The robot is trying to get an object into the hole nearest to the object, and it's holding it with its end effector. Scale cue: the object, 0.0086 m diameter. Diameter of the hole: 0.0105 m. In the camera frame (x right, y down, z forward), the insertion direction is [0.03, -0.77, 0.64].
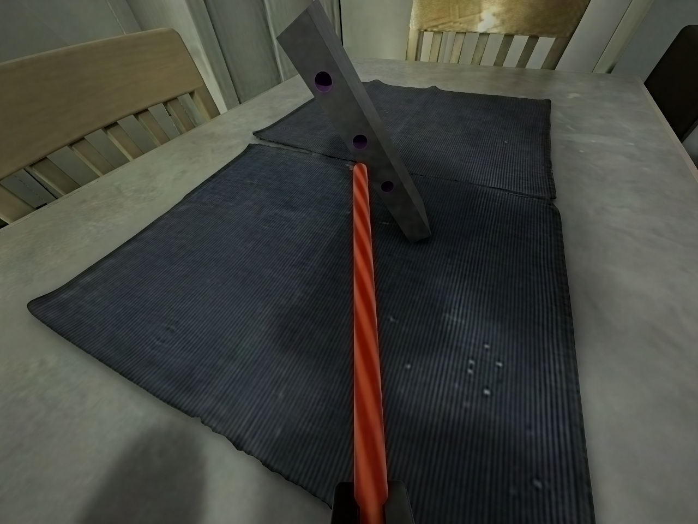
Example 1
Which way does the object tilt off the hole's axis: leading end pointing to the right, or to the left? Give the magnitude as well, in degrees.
1° left
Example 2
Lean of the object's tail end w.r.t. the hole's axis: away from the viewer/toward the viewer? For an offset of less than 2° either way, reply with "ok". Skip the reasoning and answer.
ok
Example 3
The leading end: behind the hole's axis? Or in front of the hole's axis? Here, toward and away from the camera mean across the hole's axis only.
Behind
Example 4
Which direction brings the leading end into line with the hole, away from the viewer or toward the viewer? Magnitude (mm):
2.2 mm toward
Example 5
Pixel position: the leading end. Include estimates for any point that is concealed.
(360, 169)
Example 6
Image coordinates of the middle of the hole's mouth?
(360, 142)
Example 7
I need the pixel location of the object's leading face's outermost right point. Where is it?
(366, 168)
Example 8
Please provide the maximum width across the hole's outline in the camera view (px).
15
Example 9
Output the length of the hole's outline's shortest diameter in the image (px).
14
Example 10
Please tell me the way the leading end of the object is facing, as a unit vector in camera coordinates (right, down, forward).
[0.01, -0.76, 0.64]
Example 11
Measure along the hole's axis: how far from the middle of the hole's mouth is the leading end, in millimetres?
32.7 mm
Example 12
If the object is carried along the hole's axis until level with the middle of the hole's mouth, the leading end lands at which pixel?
(360, 145)
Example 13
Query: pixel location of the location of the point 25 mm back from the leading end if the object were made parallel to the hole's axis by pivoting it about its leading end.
(360, 192)
